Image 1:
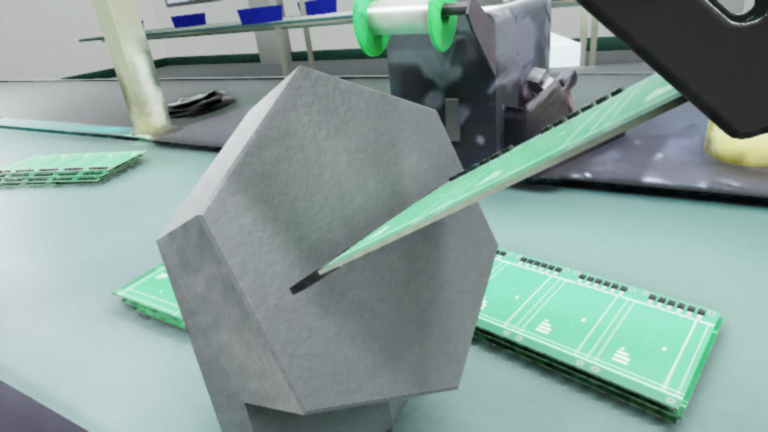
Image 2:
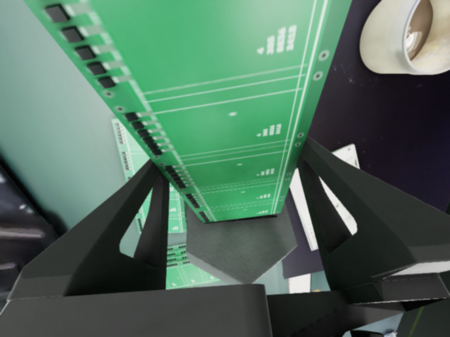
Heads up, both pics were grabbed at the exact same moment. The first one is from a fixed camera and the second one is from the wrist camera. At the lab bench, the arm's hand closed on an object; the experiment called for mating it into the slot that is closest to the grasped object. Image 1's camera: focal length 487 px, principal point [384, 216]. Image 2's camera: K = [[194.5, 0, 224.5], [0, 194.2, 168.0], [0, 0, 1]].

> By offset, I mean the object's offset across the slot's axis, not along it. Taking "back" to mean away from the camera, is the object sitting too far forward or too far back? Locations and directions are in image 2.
too far forward

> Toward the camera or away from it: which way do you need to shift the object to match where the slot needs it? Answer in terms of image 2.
Away

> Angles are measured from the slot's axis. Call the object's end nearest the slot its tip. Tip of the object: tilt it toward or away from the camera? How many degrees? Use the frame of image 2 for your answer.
Toward, 8.7°

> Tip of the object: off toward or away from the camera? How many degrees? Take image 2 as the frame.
Away, 8.7°

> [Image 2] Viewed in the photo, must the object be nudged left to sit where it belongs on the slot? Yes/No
Yes

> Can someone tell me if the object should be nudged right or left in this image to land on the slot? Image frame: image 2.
It should be nudged left.

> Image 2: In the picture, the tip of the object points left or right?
right
